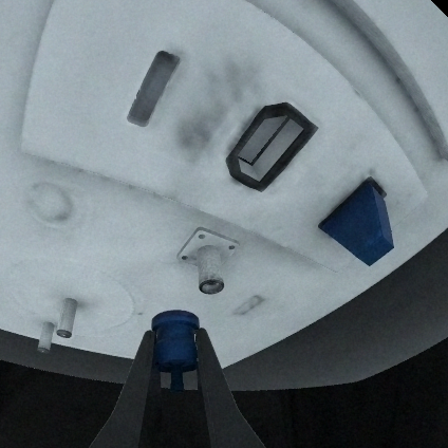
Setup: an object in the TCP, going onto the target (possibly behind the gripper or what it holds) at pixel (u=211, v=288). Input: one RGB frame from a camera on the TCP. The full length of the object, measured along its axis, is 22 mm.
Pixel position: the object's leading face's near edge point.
(173, 309)
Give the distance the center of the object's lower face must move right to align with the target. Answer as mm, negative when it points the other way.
+12
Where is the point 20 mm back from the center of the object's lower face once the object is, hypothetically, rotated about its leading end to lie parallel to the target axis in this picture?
(175, 385)
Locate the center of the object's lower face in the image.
(175, 320)
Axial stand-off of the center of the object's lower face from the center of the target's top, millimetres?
11 mm
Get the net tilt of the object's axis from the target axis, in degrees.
1 degree
